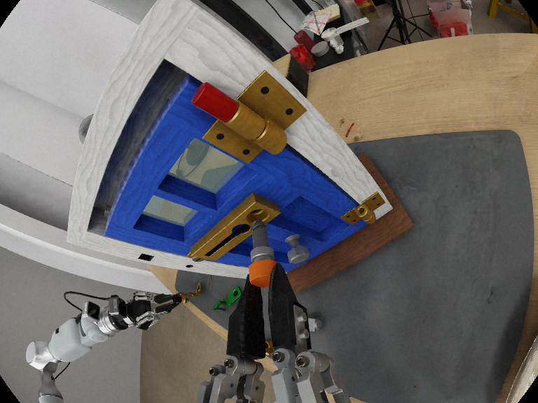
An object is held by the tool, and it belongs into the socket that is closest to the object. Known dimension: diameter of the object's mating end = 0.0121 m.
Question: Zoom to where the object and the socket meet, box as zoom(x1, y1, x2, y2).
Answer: zoom(210, 180, 310, 280)
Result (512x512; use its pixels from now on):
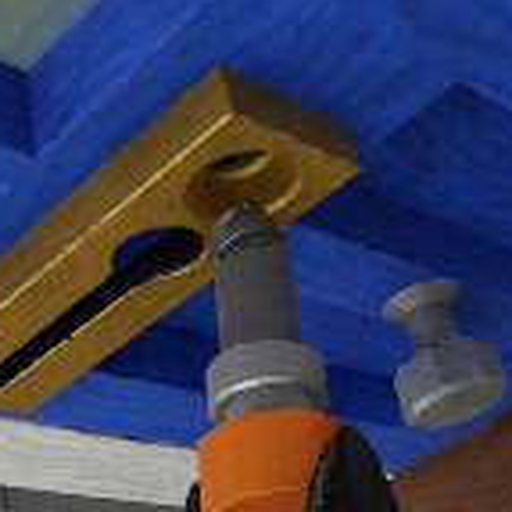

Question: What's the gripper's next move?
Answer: Swing the object's tail end 7 degrees right and 7 degrees away from the camera, pivoting on its leading end. Then slide it straight in.
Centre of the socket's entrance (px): (243, 186)
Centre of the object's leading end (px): (246, 200)
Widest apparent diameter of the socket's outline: 113 px
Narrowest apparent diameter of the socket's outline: 62 px
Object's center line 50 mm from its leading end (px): (279, 487)
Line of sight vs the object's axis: 51 degrees
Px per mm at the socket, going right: 6.3
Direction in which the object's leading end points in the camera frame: [-0.12, -0.72, 0.69]
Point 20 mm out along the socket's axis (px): (272, 294)
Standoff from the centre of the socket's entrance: 2 mm
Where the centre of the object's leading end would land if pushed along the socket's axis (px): (244, 193)
